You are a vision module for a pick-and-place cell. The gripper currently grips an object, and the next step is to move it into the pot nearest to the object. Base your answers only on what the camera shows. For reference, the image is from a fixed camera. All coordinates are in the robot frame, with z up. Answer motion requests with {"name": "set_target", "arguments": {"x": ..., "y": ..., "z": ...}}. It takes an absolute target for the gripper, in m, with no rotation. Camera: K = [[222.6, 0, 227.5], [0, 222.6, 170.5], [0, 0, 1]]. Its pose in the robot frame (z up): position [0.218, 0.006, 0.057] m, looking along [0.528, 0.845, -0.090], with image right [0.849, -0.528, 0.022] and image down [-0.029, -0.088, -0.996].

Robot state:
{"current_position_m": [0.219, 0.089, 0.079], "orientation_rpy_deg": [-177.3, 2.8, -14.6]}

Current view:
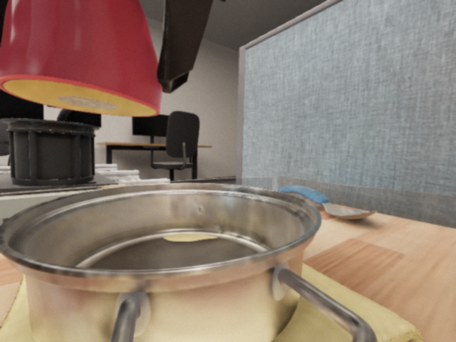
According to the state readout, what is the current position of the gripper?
[0.219, 0.089, 0.079]
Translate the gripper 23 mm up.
{"name": "set_target", "arguments": {"x": 0.219, "y": 0.089, "z": 0.102}}
